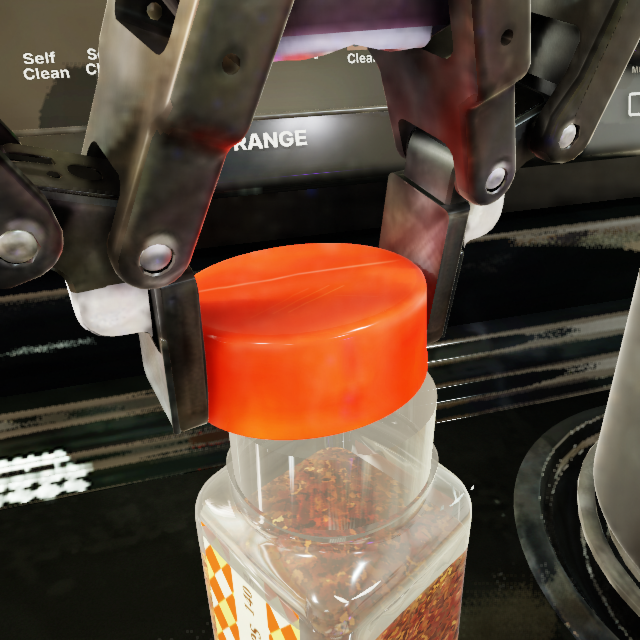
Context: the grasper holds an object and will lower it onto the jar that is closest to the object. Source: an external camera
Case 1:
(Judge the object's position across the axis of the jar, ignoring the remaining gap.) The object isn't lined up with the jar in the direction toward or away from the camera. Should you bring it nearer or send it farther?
Farther
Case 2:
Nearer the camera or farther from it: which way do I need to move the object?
Farther from it.
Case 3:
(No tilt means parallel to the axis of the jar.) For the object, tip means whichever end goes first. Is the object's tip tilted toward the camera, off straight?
Yes.
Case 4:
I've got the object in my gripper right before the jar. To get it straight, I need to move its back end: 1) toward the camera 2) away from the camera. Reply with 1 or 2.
1
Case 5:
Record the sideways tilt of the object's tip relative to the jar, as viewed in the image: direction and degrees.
Right, 3°
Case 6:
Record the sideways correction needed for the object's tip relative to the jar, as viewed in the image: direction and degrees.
Left, 3°
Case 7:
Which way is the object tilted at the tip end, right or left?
Right
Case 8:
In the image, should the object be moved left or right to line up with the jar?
Right
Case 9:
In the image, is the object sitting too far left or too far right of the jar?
Left
